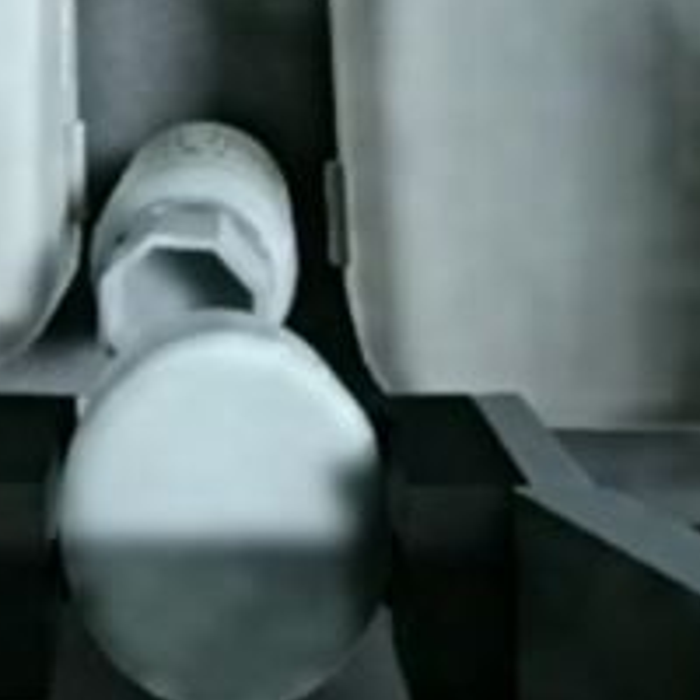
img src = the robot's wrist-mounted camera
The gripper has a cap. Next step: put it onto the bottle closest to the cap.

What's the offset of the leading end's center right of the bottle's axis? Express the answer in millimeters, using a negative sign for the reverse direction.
6
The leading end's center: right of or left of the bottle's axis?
right
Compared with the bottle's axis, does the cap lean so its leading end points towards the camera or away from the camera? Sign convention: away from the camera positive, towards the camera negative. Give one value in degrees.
16
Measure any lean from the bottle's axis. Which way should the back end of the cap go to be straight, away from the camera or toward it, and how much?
Away from the camera, 16 degrees.
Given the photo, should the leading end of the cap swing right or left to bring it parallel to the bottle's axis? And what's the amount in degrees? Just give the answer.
3° right
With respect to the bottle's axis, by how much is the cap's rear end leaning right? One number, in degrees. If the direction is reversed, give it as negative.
3
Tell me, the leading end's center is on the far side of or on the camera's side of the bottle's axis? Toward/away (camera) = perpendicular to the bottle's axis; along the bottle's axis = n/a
far side
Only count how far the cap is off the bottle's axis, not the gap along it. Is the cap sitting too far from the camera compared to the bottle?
Yes
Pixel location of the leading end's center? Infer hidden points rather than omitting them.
[217, 460]
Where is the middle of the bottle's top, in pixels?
[181, 318]
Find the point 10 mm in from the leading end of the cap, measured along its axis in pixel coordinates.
[223, 498]
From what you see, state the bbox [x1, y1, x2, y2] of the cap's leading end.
[75, 308, 360, 627]
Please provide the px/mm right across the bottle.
7.3
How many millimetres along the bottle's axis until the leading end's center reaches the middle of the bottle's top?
26 mm
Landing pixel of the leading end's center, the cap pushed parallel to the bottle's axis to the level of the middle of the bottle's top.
[226, 341]
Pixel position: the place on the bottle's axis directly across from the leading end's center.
[158, 430]
